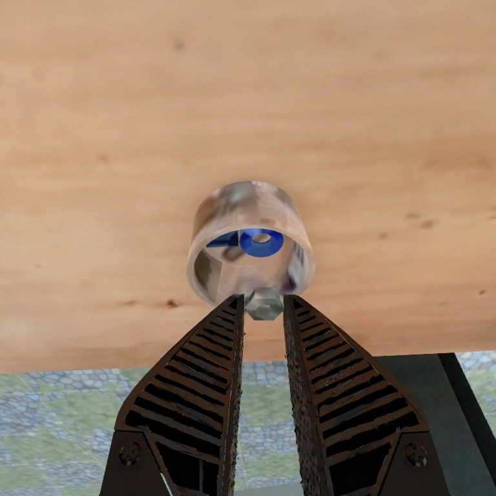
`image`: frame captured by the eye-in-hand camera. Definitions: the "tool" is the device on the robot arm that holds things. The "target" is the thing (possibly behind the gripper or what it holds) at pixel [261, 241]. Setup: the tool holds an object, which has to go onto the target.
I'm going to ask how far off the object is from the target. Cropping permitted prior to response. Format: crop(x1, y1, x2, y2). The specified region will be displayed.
crop(190, 190, 310, 310)
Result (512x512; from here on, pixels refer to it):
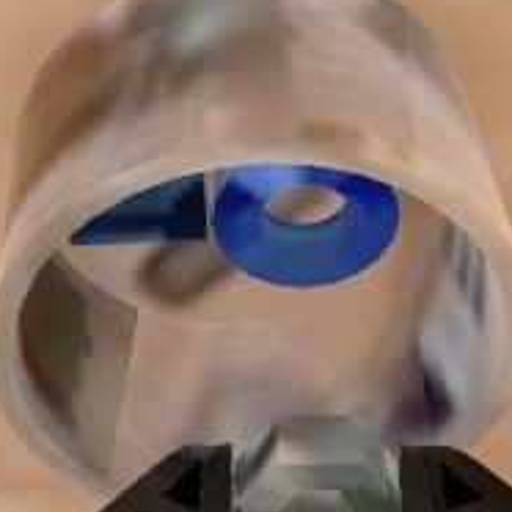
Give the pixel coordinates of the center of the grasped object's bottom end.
(316, 462)
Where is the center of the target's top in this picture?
(305, 220)
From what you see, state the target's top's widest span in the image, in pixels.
187 px
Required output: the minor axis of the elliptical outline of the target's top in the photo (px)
140 px
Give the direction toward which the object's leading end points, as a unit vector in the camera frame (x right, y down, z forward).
[0.00, -0.66, 0.75]
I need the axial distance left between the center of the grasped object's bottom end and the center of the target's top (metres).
0.0191 m
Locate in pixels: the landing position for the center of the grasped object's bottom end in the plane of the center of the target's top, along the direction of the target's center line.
(306, 296)
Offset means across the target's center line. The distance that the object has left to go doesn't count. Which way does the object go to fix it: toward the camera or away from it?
Toward the camera, 8.9 mm.
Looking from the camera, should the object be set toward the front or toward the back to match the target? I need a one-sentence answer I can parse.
It should be set toward the front.
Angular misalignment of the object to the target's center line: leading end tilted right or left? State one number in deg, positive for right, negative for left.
1
